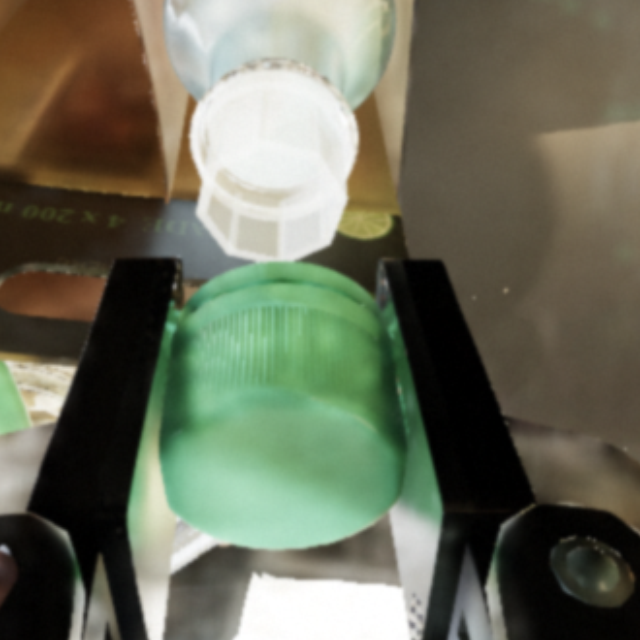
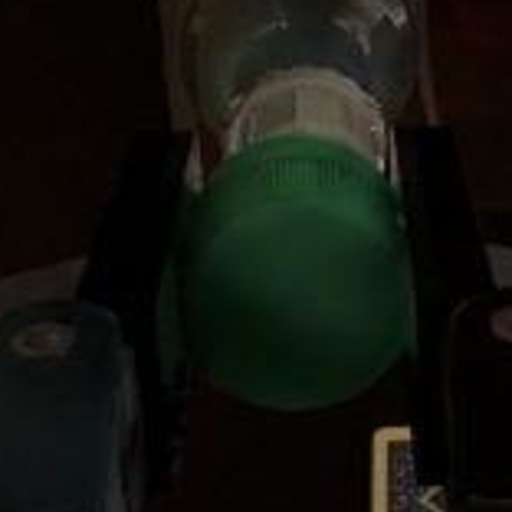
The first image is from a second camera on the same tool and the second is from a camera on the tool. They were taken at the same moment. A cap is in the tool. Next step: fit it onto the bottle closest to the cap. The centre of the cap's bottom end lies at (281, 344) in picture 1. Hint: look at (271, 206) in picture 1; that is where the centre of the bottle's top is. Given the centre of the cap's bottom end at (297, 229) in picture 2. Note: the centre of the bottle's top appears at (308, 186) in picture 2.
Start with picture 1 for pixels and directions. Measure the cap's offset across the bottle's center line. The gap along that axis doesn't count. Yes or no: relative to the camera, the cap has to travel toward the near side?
Yes

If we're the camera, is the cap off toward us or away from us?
away from us
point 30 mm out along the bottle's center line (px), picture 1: (263, 365)
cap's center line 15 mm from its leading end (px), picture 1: (282, 449)
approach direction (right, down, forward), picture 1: [0.00, -0.62, 0.79]
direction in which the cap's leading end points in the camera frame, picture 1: [-0.03, -0.62, 0.79]
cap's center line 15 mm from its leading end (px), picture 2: (295, 291)
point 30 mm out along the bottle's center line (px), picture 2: (314, 290)
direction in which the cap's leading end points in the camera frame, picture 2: [-0.06, -0.28, 0.96]
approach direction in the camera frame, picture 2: [-0.08, -0.27, 0.96]
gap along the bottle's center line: 22.5 mm
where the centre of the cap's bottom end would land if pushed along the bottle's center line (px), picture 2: (295, 159)
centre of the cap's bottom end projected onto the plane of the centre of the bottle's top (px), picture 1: (283, 231)
